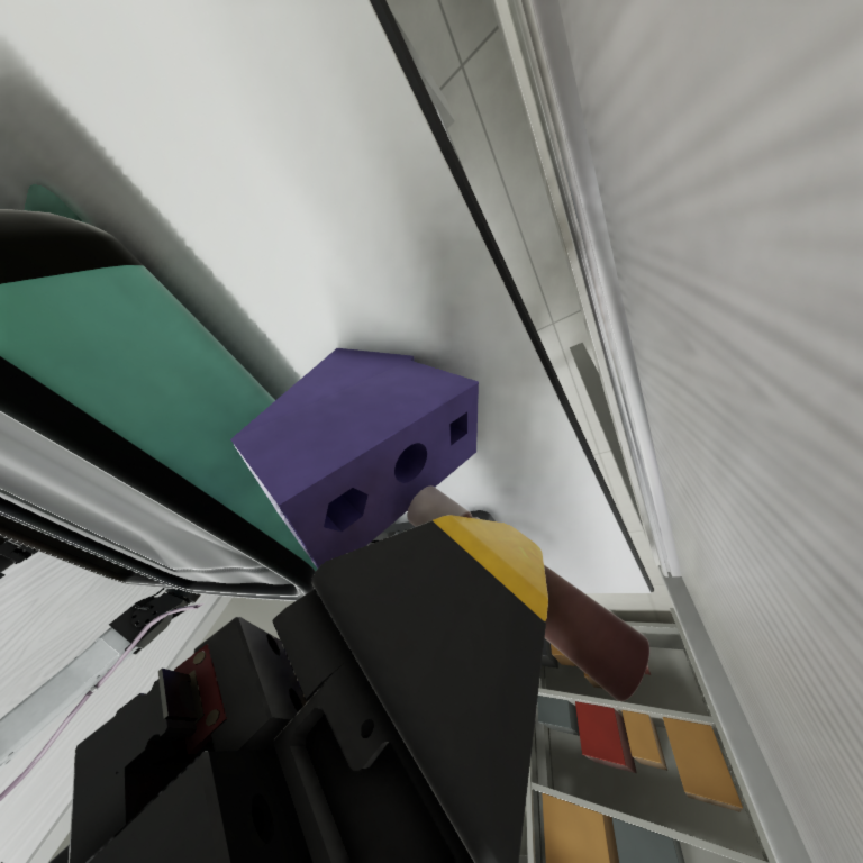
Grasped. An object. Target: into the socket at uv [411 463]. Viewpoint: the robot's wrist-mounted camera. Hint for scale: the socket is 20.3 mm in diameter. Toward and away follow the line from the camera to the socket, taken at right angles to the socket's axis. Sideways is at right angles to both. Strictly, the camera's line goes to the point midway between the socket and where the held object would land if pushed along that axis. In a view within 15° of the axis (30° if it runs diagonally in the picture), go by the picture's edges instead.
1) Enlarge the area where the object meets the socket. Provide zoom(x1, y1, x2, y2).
zoom(340, 430, 480, 570)
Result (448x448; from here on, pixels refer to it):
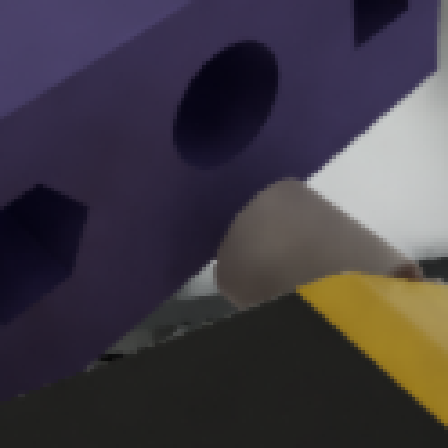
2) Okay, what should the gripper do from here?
Swing the object's tail end 4 degrees towards the camera, pivoting on its leading end. Move the object 12.5 mm up in the image and 12.0 mm towards the camera. Then slide it straight in.
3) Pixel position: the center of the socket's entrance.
[228, 105]
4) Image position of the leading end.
[259, 234]
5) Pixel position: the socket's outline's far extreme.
[260, 130]
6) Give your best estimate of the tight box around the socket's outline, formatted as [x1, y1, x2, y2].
[173, 41, 278, 169]
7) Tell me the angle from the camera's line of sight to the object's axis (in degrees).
64
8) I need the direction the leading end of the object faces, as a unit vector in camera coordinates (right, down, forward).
[-0.73, -0.42, 0.54]
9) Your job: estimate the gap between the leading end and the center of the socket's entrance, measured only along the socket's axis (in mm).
9.0
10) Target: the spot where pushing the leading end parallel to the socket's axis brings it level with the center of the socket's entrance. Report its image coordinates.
[218, 203]
